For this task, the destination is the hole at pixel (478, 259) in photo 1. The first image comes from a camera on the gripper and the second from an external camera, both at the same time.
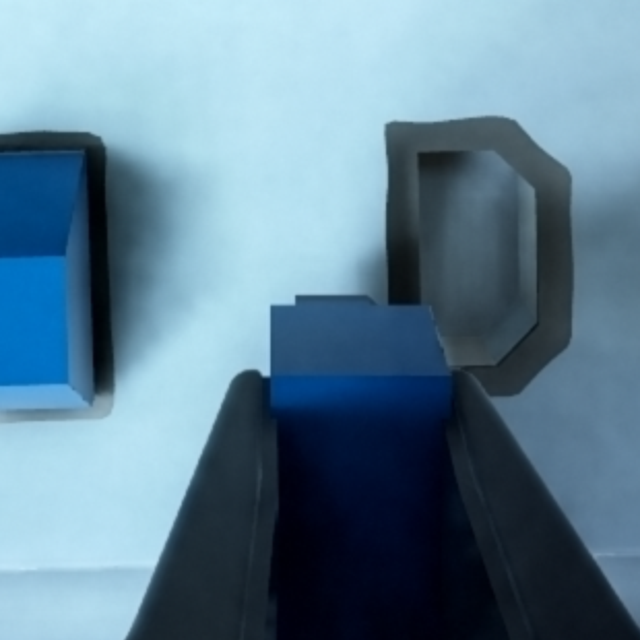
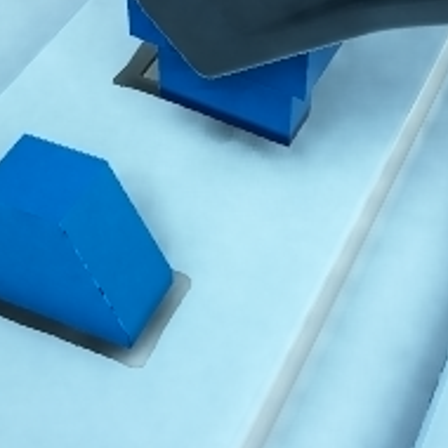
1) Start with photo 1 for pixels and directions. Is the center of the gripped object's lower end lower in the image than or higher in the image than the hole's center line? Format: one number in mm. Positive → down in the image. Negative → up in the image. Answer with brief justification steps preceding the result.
Leading end at [343, 396], hole at [478, 259]
Gap along the axis ≈ 8.5 mm
Pushed straight in, it lands at [338, 369]
Its miss has a component of 109.5 px down in the image
Scale that way ≈ 11.77 px/mm
Offset = 109.5 / 11.77 = 9.3 mm
So: +9.3
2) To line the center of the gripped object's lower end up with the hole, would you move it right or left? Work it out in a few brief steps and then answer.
Leading end at [343, 396], hole at [478, 259]
Gap along the axis ≈ 8.5 mm
Pushed straight in, it lands at [338, 369]
Its miss has a component of 139.7 px left
Scale that way ≈ 11.9 px/mm
Offset = 139.7 / 11.9 = 11.7 mm
So: Right
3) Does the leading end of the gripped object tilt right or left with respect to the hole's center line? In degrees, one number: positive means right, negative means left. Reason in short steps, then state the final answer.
Leading end at [343, 396]
20 mm back along its center line: [355, 491]
If it were straight, that would be at [358, 472]
The difference has a component of 3.1 px left
At about 14.54 px/mm, that's 3.1 / 14.54 = 0.2 mm
Its back end leans asin(0.2 / 20) = 1° that way, so its leading end points right
So: +1
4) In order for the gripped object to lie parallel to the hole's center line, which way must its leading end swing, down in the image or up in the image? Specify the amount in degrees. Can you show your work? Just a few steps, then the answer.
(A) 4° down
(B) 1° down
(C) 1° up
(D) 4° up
Leading end at [343, 396]
20 mm back along its center line: [355, 491]
If it were straight, that would be at [358, 472]
The difference has a component of 19.8 px down in the image
At about 14.3 px/mm, that's 19.8 / 14.3 = 1.4 mm
Its back end leans asin(1.4 / 20) = 4° that way, so its leading end points up in the image
So: A
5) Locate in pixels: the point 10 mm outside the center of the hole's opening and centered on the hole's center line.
[494, 283]
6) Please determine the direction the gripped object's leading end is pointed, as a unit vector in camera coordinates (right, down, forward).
[0.01, -0.13, 0.99]
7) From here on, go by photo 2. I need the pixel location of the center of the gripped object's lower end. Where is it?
[238, 100]
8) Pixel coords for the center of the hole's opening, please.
[219, 70]
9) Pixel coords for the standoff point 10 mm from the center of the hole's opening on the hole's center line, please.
[215, 11]
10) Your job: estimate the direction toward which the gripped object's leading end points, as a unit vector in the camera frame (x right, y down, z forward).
[-0.08, 0.71, 0.70]
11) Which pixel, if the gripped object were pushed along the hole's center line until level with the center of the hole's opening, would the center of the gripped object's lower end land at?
[241, 151]
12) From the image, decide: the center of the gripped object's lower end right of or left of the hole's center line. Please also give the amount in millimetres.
2.1 mm right
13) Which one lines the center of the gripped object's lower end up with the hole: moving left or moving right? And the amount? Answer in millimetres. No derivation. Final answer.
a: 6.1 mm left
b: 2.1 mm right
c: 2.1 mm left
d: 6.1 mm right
c
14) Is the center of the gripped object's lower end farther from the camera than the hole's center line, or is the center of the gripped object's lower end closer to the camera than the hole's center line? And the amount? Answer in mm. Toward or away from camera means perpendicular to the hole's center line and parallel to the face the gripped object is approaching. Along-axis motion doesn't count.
14.8 mm closer
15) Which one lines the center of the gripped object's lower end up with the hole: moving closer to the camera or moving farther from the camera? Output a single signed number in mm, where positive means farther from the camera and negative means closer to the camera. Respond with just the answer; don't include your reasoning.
+14.8
